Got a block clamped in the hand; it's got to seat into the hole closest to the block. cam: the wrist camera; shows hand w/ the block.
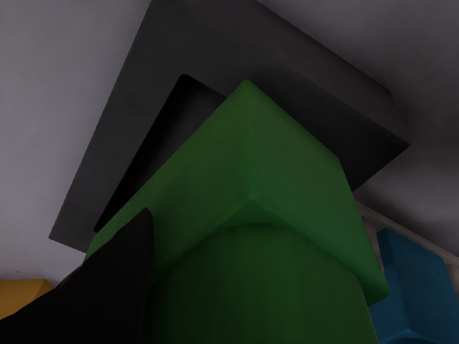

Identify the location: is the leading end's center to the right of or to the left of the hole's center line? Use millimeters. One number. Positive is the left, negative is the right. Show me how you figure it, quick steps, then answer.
Leading end at [205, 202], hole at [184, 194]
Gap along the axis ≈ 6.3 mm
Pushed straight in, it lands at [209, 184]
Its miss has a component of 21.3 px to the right
Scale that way ≈ 3.75 px/mm
Offset = 21.3 / 3.75 = 5.7 mm
Final answer: -5.7

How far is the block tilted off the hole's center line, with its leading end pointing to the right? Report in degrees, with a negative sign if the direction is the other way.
-4

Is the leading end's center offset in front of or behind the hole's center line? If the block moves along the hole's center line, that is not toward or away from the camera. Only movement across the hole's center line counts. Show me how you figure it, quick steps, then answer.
Leading end at [205, 202], hole at [184, 194]
Gap along the axis ≈ 6.3 mm
Pushed straight in, it lands at [209, 184]
Its miss has a component of 15.4 px toward the viewer
Scale that way ≈ 2.59 px/mm
Offset = 15.4 / 2.59 = 5.9 mm
Final answer: in front

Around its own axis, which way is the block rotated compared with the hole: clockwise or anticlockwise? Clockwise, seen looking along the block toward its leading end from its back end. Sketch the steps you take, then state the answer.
Across its leading end, its midline runs from [157, 169] to [248, 230]
Matched to the hole, that would run from [151, 177] to [254, 224]
So it's rolled about 11° clockwise
Final answer: clockwise

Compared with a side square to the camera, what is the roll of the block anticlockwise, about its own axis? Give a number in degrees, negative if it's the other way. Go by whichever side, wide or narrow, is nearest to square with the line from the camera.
-35

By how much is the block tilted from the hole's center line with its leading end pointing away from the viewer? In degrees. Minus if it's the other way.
8

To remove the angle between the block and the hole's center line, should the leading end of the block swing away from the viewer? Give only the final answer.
no
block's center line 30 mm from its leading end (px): [195, 305]
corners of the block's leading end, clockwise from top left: [246, 77], [340, 158], [178, 285], [91, 238]
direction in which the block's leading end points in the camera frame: [0.01, -0.58, 0.81]
